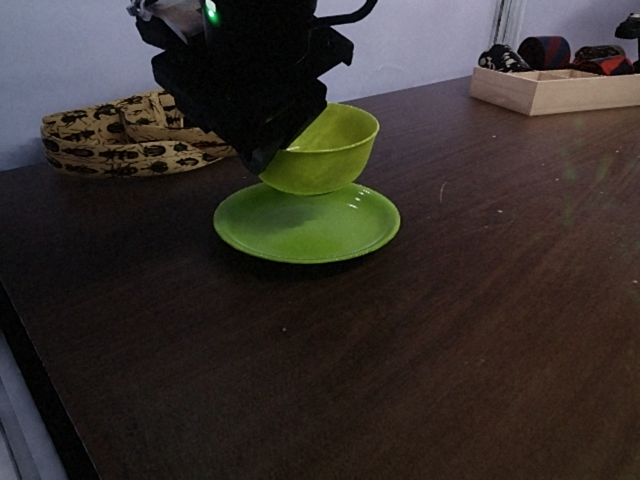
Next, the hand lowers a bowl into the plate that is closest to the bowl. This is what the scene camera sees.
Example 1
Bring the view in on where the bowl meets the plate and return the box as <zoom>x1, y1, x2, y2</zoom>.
<zoom>130, 50, 460, 380</zoom>
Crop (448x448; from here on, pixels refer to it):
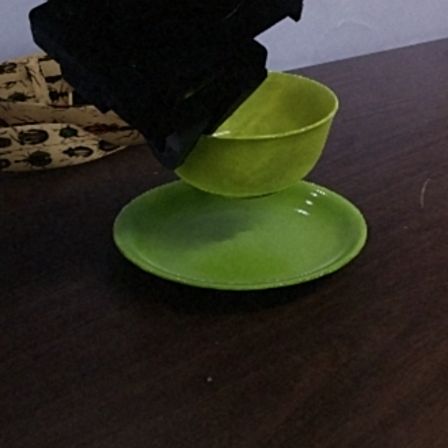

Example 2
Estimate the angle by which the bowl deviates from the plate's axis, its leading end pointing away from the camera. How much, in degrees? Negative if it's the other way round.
5

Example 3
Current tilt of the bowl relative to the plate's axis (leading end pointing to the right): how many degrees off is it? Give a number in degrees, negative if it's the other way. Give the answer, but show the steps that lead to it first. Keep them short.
Leading end at [243, 177]
30 mm back along its center line: [242, 132]
If it were straight, that would be at [243, 131]
The difference has a component of 0.7 px to the left
At about 1.66 px/mm, that's 0.7 / 1.66 = 0.4 mm
Its rear end leans asin(0.4 / 30) = 1° that way, so its leading end points to the right
=> 1

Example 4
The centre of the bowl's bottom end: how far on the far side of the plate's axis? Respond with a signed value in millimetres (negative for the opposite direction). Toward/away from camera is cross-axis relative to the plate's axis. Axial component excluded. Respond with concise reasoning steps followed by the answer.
Leading end at [243, 177], plate at [240, 220]
Gap along the axis ≈ 17.6 mm
Pushed straight in, it lands at [242, 203]
Its miss has a component of 16.8 px further from the camera
Scale that way ≈ 0.69 px/mm
Offset = 16.8 / 0.69 = 24.3 mm
=> 24.3

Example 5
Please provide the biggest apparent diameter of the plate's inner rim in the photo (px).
237 px

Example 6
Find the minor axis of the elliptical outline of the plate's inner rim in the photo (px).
107 px

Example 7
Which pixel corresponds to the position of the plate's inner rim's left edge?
[122, 219]

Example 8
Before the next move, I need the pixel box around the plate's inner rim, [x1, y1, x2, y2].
[121, 175, 358, 283]

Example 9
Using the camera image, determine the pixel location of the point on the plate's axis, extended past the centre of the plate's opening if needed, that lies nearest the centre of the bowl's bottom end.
[240, 193]
